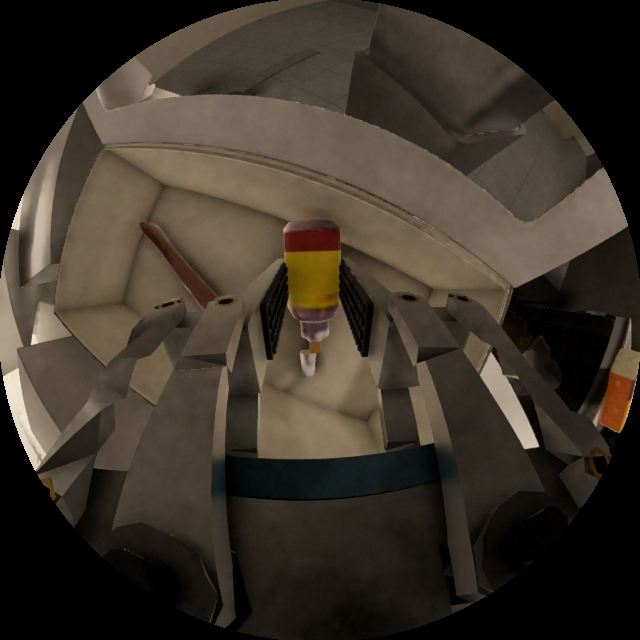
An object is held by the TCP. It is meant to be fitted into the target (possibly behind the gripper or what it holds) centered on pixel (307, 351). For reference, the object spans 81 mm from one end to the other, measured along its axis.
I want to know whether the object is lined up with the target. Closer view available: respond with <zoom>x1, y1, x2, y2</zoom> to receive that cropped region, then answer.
<zoom>270, 280, 370, 380</zoom>
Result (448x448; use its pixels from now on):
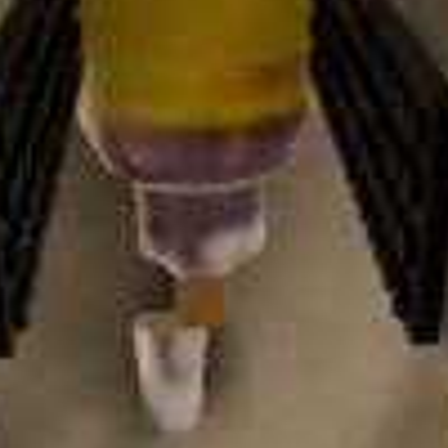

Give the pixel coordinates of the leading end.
(204, 316)

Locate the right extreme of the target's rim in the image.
(199, 321)

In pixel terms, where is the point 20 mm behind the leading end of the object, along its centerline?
(199, 188)

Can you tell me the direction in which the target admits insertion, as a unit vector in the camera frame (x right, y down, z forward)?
[0.01, 0.99, 0.16]

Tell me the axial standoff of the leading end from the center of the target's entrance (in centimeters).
0.1

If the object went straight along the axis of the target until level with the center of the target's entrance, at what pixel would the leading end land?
(204, 322)

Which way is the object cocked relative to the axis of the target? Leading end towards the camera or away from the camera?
Away

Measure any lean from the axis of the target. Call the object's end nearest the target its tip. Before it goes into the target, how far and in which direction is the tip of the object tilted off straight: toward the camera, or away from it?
10° away from the camera
